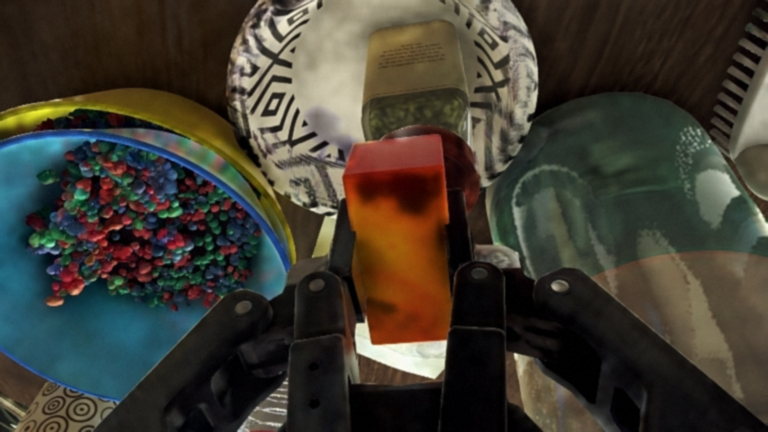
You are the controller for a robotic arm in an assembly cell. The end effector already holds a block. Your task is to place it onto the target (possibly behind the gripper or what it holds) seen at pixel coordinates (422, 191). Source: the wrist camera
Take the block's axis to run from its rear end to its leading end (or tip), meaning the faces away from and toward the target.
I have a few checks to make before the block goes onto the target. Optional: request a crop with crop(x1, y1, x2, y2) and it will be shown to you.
crop(240, 70, 570, 400)
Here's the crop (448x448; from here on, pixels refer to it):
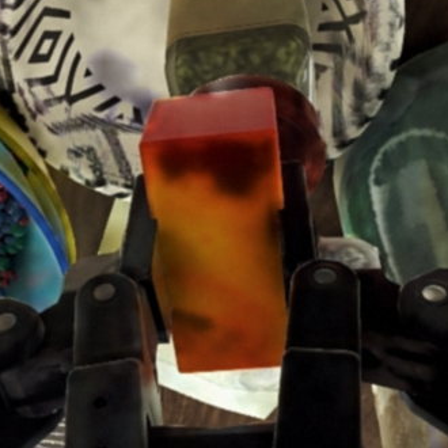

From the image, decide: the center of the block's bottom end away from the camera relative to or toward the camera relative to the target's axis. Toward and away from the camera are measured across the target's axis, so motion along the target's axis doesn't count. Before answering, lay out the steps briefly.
Leading end at [226, 203], target at [247, 165]
Gap along the axis ≈ 23.4 mm
Pushed straight on, it lands at [225, 146]
Its miss has a component of 19.2 px toward the camera
Scale that way ≈ 2.82 px/mm
Offset = 19.2 / 2.82 = 6.8 mm
Answer: toward

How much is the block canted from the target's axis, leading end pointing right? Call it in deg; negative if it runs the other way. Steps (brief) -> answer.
Leading end at [226, 203]
20 mm back along its center line: [224, 242]
If it were straight, that would be at [226, 261]
The difference has a component of 1.6 px left
At about 4.34 px/mm, that's 1.6 / 4.34 = 0.4 mm
Its rear end leans asin(0.4 / 20) = 1° that way, so its leading end points right
Answer: +1

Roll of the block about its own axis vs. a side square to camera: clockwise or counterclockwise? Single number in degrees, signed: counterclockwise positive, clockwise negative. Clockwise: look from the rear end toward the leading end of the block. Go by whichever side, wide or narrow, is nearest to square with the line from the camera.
+9

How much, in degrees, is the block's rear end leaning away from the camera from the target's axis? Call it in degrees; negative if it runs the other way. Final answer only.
-16

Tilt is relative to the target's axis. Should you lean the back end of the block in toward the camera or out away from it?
away
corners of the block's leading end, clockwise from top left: [152, 98], [272, 85], [291, 298], [186, 306]
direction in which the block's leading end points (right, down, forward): [0.06, -0.44, 0.90]
